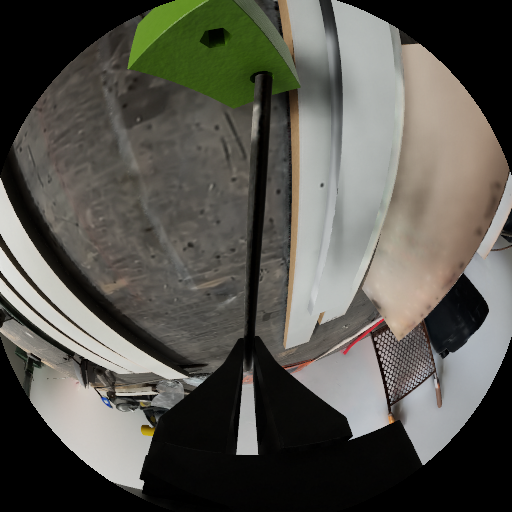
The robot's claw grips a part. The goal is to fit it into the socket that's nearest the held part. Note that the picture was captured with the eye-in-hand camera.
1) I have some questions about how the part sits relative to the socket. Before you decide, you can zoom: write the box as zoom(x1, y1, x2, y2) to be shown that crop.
zoom(200, 40, 310, 150)
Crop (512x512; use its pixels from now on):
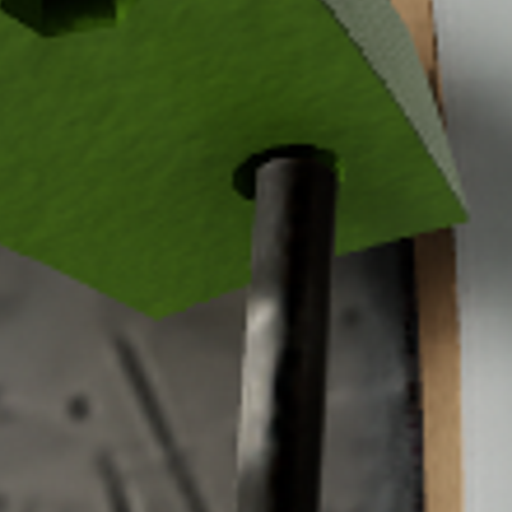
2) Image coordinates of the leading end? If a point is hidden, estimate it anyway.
(297, 176)
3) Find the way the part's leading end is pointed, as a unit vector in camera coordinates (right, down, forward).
[0.06, -0.92, -0.40]
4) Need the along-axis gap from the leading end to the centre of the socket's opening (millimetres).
3.5 mm
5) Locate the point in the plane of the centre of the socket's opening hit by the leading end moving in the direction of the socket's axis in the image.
(291, 149)
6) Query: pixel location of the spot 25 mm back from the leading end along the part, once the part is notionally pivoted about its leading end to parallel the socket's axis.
(346, 412)
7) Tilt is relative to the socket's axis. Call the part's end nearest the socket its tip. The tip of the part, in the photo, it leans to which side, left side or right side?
right
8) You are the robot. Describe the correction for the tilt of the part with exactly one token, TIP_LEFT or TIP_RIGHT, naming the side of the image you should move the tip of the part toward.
TIP_LEFT
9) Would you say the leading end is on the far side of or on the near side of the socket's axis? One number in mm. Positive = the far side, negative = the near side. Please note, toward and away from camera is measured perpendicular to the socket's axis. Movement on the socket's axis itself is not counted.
-4.2
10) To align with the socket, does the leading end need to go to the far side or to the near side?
far side
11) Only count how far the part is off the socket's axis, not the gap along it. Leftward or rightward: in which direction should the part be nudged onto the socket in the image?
Leftward
